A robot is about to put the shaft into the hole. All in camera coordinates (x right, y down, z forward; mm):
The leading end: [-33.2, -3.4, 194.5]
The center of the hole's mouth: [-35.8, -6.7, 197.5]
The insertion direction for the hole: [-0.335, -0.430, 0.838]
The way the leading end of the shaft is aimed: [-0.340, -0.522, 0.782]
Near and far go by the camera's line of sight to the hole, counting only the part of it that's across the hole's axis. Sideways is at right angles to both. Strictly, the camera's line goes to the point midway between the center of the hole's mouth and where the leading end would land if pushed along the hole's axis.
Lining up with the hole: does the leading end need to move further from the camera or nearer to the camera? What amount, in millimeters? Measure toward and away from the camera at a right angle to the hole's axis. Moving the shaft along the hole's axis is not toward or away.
2 mm nearer
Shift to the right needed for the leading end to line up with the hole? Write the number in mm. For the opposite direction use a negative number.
-1
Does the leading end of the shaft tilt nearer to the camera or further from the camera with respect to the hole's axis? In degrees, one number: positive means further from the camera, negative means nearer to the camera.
-6
